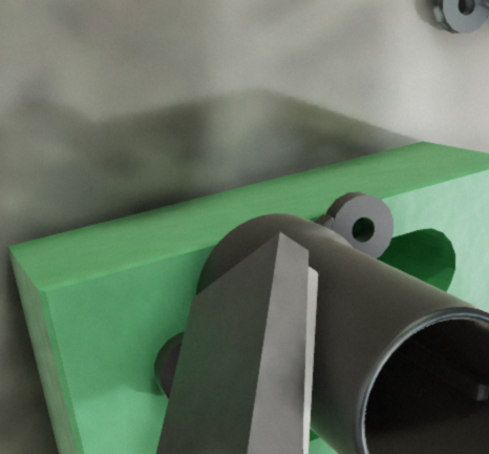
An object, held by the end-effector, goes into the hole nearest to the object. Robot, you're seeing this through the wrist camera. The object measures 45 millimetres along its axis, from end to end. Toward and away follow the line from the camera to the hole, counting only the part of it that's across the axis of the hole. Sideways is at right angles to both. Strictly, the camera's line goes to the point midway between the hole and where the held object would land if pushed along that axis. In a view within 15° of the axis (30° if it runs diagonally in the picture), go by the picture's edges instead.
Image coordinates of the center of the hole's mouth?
[344, 341]

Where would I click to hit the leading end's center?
[273, 293]

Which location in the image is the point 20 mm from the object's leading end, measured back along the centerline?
[336, 335]

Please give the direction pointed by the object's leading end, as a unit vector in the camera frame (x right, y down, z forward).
[-0.41, -0.20, 0.89]

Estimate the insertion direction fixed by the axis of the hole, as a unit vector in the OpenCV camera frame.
[-0.41, -0.18, 0.89]

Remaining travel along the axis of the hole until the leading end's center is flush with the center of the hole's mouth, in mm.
1 mm

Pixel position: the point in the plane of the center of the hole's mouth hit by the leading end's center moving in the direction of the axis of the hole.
[269, 291]

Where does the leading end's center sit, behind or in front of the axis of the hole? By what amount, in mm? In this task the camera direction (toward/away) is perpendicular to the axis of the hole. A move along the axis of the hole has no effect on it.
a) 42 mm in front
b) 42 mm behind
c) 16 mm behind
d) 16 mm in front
d

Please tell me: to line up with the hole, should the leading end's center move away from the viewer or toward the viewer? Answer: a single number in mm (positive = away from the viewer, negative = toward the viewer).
16

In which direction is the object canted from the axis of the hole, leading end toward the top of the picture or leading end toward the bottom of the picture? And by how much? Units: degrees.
1 degree up
